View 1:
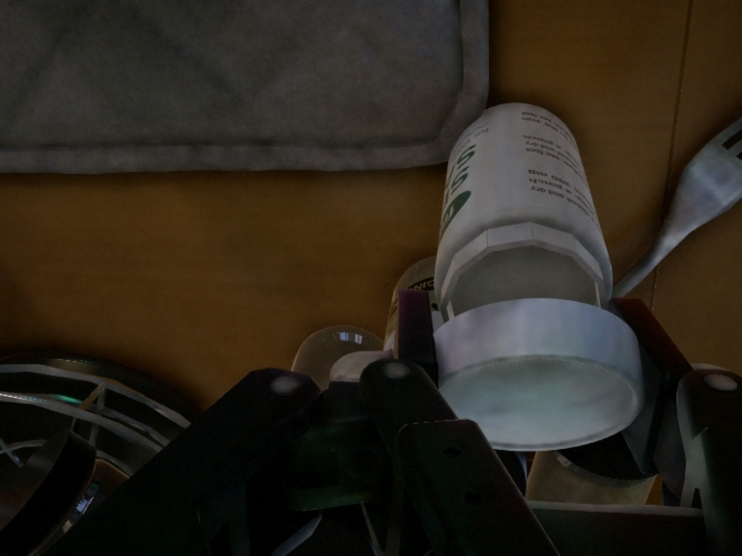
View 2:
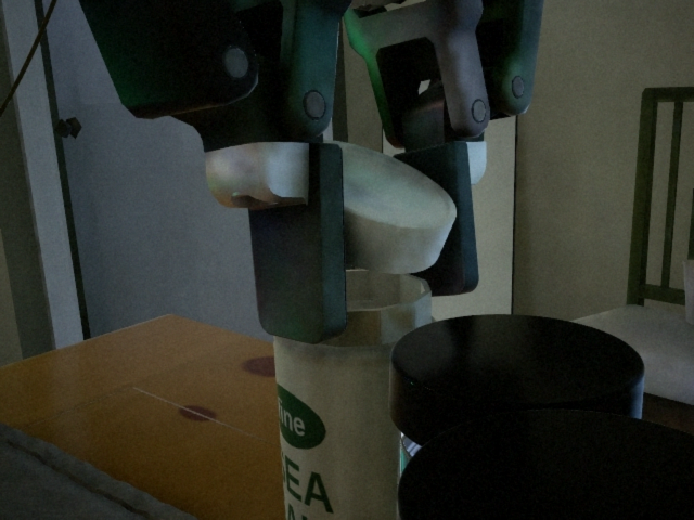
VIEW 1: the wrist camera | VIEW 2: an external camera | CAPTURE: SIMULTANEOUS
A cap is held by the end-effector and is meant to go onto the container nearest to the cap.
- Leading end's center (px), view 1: (528, 355)
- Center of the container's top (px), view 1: (524, 312)
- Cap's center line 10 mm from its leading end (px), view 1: (532, 400)
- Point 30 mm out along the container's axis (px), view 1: (532, 400)
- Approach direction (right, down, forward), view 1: [0.12, -0.50, 0.86]
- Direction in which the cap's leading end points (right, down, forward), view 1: [0.05, -0.81, 0.58]
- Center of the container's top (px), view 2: (355, 288)
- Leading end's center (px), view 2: (354, 224)
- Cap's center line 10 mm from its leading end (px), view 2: (368, 186)
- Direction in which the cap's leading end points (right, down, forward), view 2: [-0.31, 0.83, 0.46]
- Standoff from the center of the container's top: 16 mm
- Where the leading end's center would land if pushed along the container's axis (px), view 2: (356, 288)
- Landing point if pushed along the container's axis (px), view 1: (524, 313)
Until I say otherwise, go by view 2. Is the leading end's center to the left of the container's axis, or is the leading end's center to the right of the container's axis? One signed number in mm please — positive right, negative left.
0
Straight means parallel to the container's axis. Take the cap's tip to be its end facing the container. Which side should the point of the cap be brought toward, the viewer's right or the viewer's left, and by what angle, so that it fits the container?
The viewer's right, 20.1°
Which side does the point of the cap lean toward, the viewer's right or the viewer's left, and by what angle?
The viewer's left, 20.1°
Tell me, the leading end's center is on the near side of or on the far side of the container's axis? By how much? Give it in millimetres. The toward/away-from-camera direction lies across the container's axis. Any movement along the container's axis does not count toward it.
0 mm
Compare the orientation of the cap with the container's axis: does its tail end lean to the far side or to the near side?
Near side
